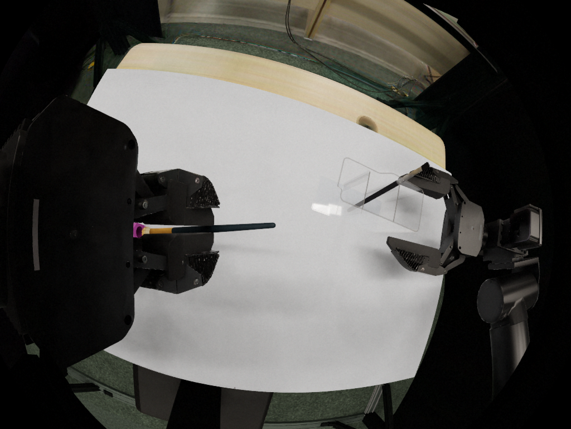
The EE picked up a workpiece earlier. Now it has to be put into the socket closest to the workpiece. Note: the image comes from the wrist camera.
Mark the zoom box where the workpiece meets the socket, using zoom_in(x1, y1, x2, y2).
zoom_in(100, 200, 200, 300)
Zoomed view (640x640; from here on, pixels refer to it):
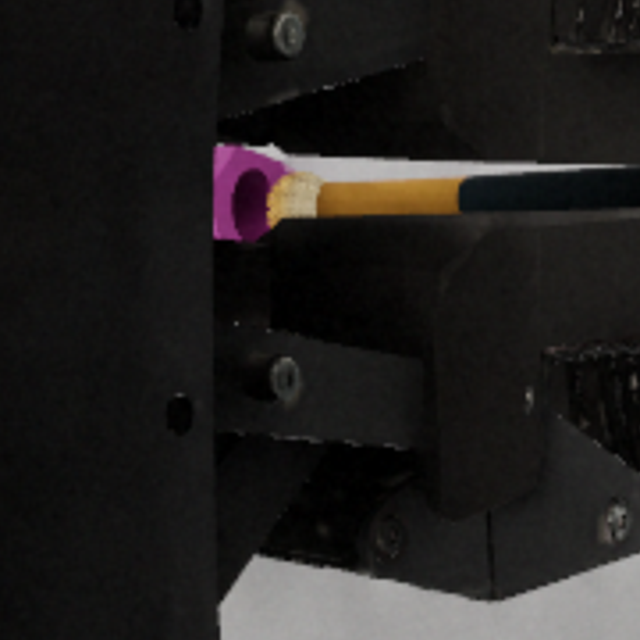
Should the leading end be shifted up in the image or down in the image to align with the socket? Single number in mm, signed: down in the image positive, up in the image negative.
-0.4
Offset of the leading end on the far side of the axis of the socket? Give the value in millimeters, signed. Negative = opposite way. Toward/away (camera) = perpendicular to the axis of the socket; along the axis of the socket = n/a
-3.6
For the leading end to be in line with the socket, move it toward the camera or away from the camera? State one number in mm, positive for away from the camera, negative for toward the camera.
3.6
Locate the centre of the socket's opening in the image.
(253, 206)
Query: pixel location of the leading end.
(275, 207)
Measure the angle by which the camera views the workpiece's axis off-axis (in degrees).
40 deg
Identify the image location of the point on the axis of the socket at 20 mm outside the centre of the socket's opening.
(317, 203)
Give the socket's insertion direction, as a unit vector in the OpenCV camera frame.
[-0.97, 0.08, 0.23]
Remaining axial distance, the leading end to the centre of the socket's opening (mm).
11.4 mm
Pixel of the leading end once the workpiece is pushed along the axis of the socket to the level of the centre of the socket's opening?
(239, 209)
